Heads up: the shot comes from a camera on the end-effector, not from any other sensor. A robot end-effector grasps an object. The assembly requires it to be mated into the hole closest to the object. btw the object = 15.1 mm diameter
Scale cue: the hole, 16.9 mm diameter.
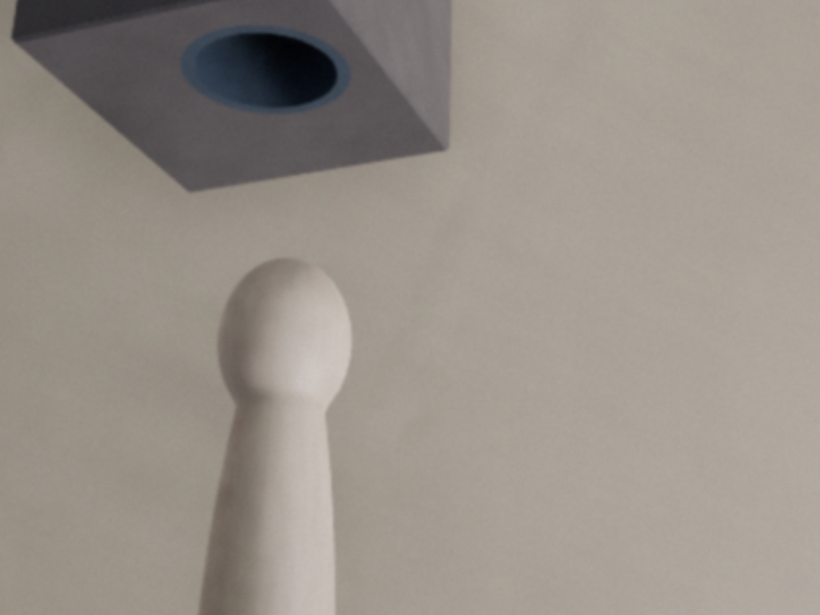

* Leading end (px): (289, 261)
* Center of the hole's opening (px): (266, 71)
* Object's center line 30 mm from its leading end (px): (272, 517)
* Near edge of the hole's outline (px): (267, 33)
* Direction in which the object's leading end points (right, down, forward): [0.03, -0.93, 0.37]
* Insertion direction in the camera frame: [0.02, -0.92, 0.38]
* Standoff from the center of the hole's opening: 23 mm
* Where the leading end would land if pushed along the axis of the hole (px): (300, 87)
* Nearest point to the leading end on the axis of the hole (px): (253, 248)
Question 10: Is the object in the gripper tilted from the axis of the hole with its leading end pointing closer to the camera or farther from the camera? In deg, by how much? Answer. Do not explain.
Closer, 1°
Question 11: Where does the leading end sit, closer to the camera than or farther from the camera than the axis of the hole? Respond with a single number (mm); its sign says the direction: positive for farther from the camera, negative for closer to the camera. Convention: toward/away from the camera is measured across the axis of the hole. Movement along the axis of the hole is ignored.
+3
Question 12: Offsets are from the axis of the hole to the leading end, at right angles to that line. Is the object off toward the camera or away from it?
away
